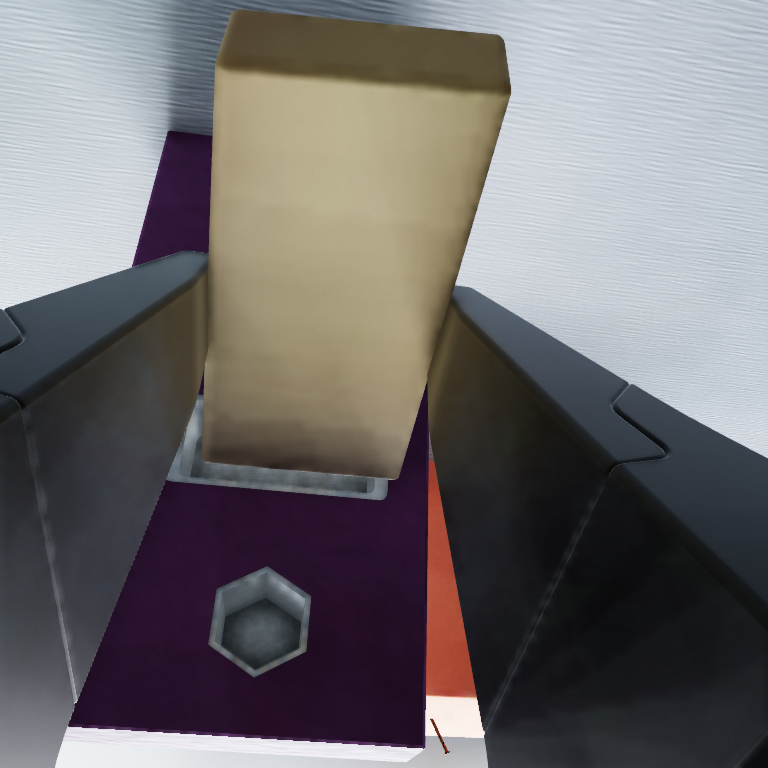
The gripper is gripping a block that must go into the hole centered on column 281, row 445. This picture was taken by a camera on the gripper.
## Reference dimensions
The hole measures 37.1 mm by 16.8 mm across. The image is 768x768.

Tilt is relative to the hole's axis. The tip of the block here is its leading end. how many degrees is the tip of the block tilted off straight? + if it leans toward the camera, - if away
+8°

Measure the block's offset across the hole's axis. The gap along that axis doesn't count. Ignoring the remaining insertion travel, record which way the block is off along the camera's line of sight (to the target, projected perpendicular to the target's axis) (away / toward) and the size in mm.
Toward, 12.1 mm

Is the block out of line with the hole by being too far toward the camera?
Yes

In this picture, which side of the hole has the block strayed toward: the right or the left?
It has strayed toward the right.

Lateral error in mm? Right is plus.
3.9 mm

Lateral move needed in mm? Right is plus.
-3.9 mm
